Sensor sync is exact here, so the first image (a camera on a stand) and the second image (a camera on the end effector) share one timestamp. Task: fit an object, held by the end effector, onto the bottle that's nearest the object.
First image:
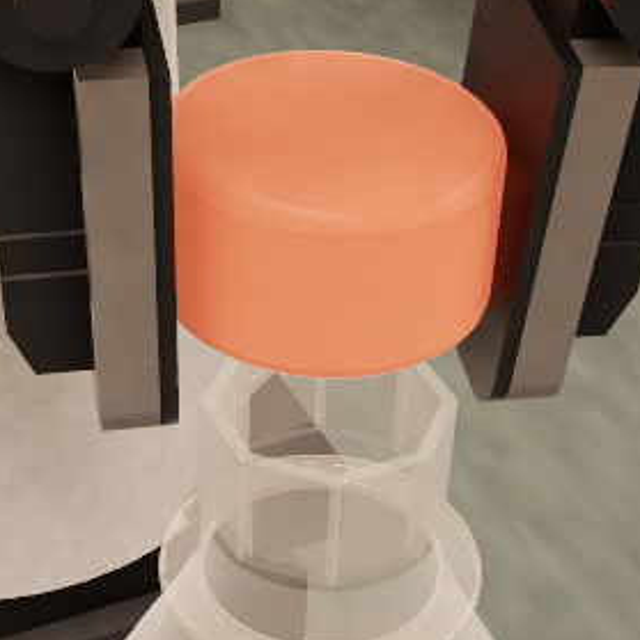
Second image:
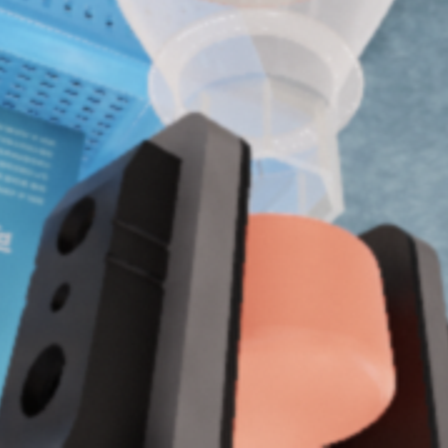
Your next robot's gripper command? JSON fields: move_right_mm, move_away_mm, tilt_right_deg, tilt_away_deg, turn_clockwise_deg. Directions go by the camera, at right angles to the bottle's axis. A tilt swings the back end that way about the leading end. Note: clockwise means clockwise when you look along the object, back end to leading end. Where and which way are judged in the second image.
{"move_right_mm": -0.5, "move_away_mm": 1.6, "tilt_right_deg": -1, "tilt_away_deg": 1, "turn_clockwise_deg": 0}
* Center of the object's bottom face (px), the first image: (325, 289)
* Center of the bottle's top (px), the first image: (330, 399)
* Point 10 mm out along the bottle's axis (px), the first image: (336, 313)
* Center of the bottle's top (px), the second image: (256, 206)
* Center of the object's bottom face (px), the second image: (261, 276)
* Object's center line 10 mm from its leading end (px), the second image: (264, 351)
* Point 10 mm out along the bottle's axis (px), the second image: (257, 271)
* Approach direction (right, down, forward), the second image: [-0.05, -0.70, 0.71]
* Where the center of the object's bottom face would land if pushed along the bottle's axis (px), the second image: (260, 199)
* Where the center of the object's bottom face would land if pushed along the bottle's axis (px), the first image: (319, 390)

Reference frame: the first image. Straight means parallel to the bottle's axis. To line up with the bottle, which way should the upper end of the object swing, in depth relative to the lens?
Toward the lens

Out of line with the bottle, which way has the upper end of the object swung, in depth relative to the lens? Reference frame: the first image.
Away from the lens

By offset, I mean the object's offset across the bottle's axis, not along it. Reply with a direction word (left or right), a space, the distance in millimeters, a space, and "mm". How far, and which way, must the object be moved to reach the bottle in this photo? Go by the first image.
right 1.1 mm

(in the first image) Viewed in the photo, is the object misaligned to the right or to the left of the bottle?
Left
